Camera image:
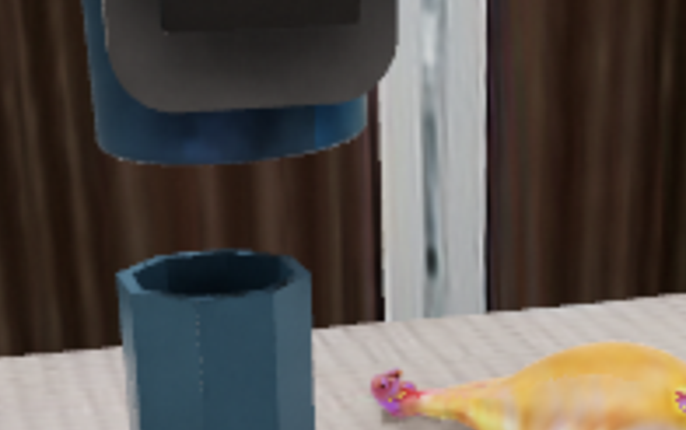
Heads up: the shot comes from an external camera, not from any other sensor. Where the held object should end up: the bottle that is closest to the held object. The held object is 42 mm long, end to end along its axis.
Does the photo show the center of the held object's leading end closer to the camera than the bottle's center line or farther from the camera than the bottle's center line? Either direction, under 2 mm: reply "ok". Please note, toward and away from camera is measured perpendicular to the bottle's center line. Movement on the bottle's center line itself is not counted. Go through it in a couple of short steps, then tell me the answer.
Bottom at [233, 138], bottle at [211, 272]
Gap along the axis ≈ 14.1 mm
Pushed straight on, it lands at [241, 290]
Its miss has a component of 19.6 px closer to the camera
Scale that way ≈ 2.91 px/mm
Offset = 19.6 / 2.91 = 6.7 mm
=> Closer

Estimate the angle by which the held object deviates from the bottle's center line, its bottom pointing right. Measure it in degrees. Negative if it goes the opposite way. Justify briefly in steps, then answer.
Bottom at [233, 138]
10 mm back along its center line: [225, 23]
If it were straight, that would be at [226, 23]
The difference has a component of 1.4 px left
At about 11.52 px/mm, that's 1.4 / 11.52 = 0.1 mm
Its rear end leans asin(0.1 / 10) = 1° that way, so its bottom points right
=> +1
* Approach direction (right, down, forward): [0.04, 0.92, 0.40]
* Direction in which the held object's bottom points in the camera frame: [0.05, 0.92, 0.39]
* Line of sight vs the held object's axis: 80 deg
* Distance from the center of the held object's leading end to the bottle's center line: 7.3 mm
